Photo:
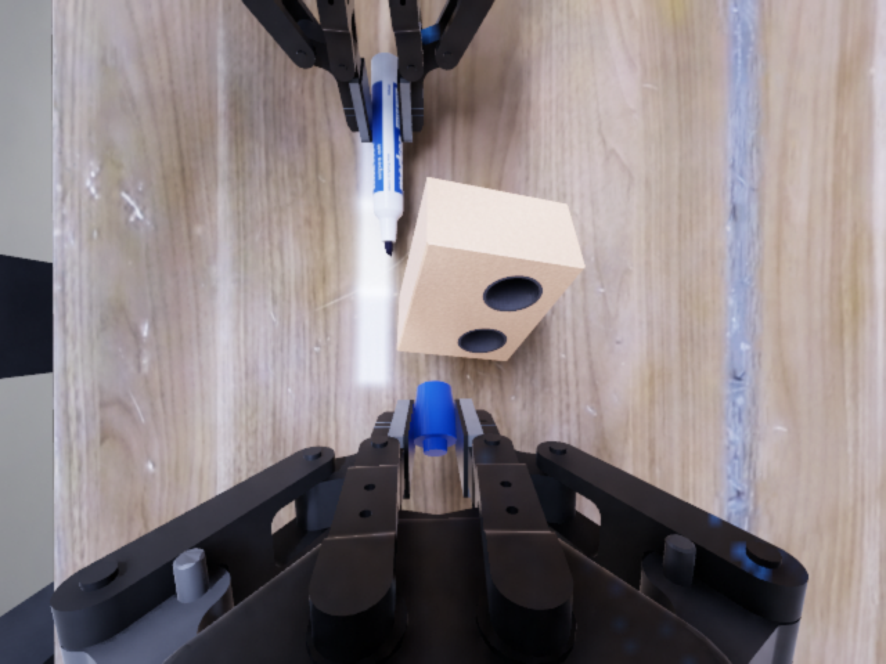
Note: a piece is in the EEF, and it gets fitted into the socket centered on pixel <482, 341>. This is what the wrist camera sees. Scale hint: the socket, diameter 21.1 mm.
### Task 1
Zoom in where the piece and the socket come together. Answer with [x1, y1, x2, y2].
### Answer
[330, 290, 560, 520]
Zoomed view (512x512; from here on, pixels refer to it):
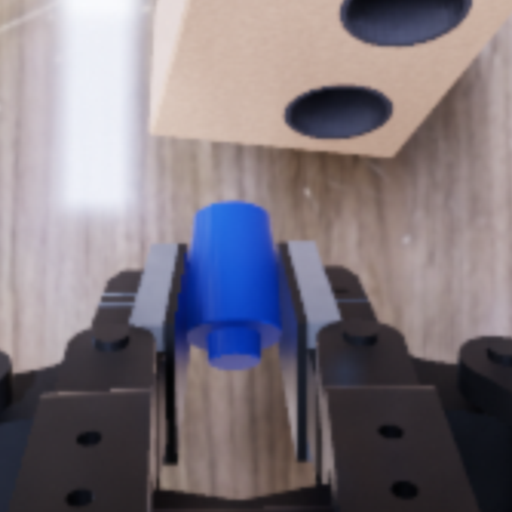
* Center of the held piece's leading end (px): (232, 218)
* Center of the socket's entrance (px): (338, 113)
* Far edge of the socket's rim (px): (336, 136)
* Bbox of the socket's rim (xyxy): [289, 87, 386, 136]
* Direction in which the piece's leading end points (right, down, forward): [-0.03, -0.82, 0.58]
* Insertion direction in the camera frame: [-0.02, -0.85, 0.52]
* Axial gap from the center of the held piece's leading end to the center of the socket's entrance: 25.9 mm
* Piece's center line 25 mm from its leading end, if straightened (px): (233, 347)
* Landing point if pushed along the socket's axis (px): (231, 105)
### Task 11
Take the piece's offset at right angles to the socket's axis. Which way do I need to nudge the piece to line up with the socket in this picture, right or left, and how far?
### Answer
Right, 23.0 mm
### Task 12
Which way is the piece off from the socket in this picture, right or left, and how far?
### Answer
Left, 23.0 mm
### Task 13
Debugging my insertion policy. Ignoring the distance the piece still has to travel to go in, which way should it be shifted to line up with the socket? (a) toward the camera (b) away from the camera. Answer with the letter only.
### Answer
b
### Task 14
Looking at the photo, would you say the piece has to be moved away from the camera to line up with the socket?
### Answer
Yes
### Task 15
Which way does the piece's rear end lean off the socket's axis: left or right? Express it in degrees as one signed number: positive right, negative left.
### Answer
0.8
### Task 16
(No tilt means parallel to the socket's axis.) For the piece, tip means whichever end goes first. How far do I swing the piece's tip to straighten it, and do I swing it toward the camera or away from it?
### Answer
3.8°, toward the camera
